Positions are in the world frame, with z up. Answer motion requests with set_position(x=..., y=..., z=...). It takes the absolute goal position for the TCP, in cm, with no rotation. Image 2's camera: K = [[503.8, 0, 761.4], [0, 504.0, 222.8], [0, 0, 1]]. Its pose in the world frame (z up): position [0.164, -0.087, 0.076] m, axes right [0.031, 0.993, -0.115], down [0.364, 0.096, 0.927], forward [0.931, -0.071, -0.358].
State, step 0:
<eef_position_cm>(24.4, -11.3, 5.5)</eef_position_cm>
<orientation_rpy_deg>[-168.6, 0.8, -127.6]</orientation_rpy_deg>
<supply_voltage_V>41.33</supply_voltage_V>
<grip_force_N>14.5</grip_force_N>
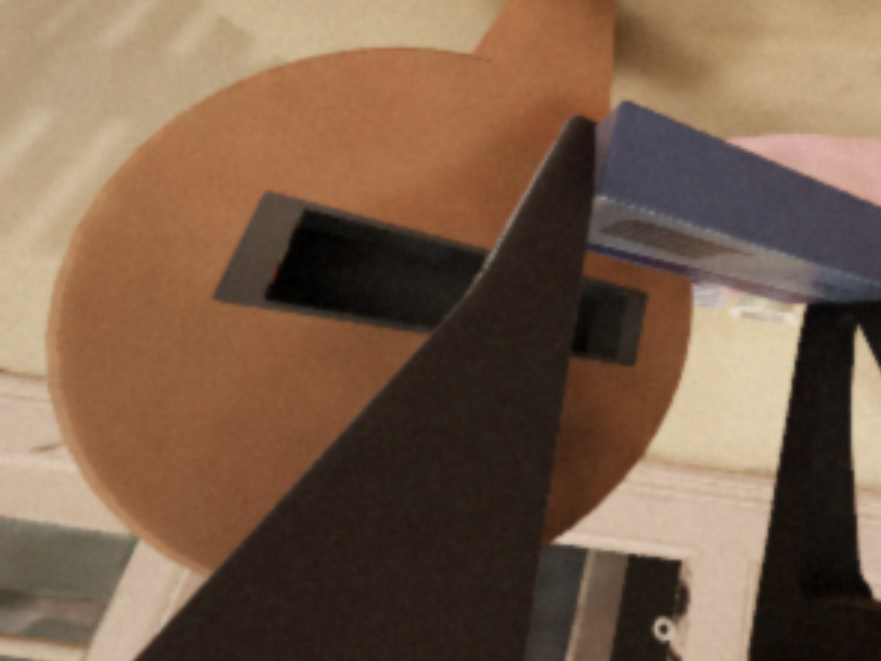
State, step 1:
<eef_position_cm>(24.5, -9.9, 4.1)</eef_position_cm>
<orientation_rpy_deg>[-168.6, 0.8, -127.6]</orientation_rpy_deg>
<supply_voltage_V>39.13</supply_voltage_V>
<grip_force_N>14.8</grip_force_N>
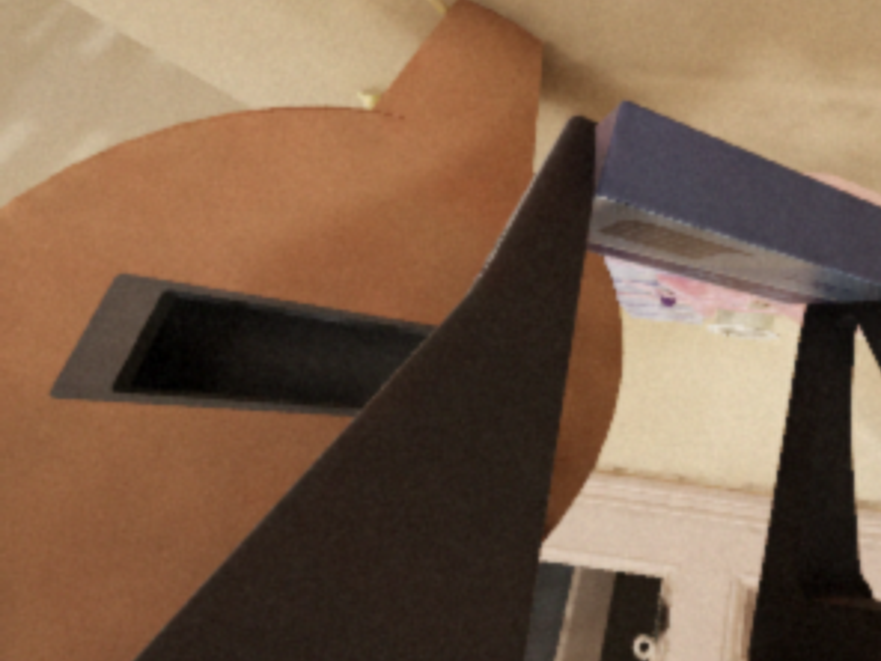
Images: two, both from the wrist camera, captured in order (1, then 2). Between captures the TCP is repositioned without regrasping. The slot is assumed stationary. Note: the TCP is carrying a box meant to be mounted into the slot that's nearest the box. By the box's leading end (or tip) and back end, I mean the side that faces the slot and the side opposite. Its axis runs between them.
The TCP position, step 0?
(24.4, -11.3, 5.5)
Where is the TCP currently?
(24.5, -9.9, 4.1)
